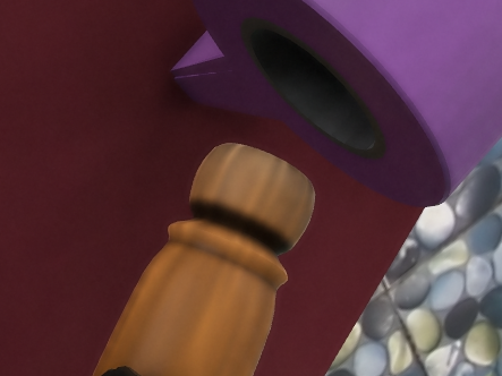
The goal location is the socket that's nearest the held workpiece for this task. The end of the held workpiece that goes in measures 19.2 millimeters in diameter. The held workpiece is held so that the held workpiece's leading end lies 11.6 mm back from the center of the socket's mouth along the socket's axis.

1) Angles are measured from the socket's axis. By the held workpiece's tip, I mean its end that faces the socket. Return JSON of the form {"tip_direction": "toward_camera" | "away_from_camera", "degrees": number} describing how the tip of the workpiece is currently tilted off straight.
{"tip_direction": "away_from_camera", "degrees": 7}

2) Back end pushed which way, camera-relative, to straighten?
Away from the camera.
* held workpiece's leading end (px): (266, 166)

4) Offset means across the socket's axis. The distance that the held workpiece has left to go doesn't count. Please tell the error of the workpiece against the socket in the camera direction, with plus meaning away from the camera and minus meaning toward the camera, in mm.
+5 mm
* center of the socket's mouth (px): (312, 91)
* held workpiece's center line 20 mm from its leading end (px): (212, 286)
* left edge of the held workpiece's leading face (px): (215, 141)
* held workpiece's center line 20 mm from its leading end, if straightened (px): (177, 265)

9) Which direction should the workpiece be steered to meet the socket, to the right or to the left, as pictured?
It should be steered to the left.

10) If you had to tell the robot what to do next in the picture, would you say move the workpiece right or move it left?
I'd say move it left.

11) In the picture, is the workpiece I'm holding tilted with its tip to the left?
Yes

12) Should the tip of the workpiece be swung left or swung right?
It should be swung right.
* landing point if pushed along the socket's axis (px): (317, 110)
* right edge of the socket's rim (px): (371, 148)
